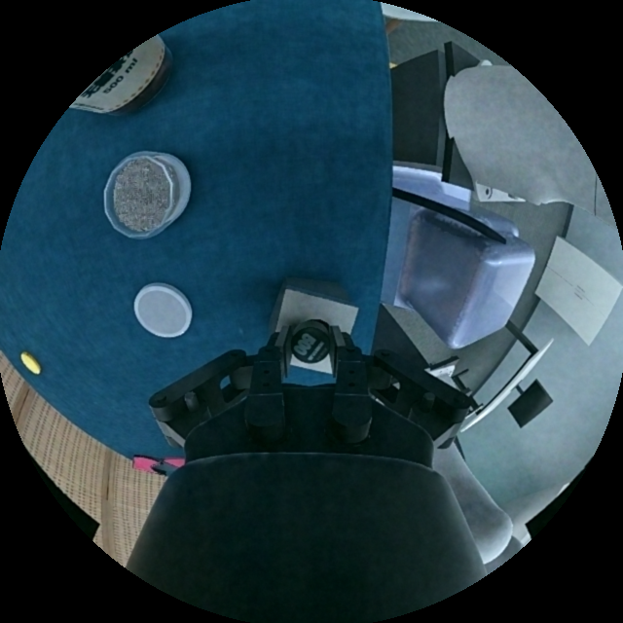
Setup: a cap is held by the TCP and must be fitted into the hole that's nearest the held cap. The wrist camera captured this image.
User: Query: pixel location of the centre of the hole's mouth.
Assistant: [315, 337]

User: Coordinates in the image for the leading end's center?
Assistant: [310, 338]

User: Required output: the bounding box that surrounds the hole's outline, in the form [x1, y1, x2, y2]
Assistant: [296, 318, 333, 354]

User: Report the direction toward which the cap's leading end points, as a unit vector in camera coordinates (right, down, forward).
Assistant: [0.00, -0.28, 0.96]

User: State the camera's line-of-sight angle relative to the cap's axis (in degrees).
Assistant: 23°

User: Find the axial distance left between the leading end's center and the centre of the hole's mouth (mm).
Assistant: 3 mm

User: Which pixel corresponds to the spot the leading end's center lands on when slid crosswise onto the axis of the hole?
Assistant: [315, 338]

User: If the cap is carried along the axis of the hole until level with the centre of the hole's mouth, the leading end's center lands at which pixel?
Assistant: [310, 336]

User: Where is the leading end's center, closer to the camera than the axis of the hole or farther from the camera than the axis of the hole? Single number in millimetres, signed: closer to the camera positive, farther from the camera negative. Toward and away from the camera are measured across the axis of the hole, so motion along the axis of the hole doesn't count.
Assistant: 1
